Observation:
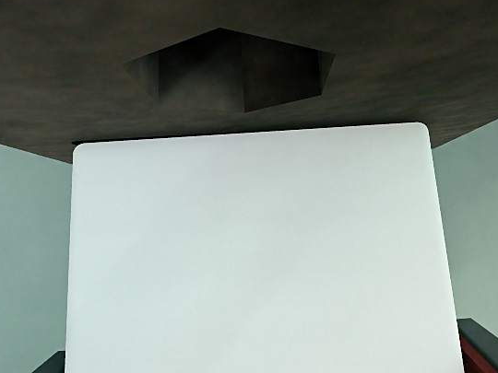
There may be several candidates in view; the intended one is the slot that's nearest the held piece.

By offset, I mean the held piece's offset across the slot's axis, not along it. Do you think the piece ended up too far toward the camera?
Yes
